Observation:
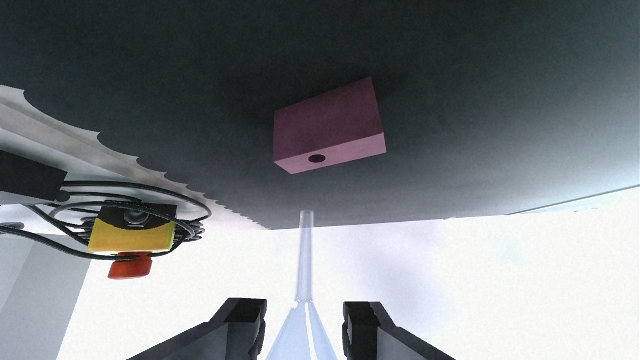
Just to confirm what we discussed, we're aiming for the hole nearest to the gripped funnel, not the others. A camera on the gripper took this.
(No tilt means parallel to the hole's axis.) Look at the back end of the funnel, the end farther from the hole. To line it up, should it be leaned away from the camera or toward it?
Away
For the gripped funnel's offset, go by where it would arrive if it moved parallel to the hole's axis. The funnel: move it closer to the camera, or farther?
Farther
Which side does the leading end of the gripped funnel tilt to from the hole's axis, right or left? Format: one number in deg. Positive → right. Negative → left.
3
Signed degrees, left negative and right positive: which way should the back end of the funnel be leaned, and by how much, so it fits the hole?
+3°
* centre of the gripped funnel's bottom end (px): (306, 211)
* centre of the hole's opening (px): (316, 158)
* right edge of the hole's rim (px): (325, 158)
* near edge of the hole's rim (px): (316, 154)
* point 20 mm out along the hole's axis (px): (318, 190)
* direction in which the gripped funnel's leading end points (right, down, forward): [0.00, -0.85, 0.53]
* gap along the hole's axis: 33.2 mm
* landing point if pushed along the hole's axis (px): (304, 152)
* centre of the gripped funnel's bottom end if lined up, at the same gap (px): (320, 214)
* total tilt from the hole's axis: 10°
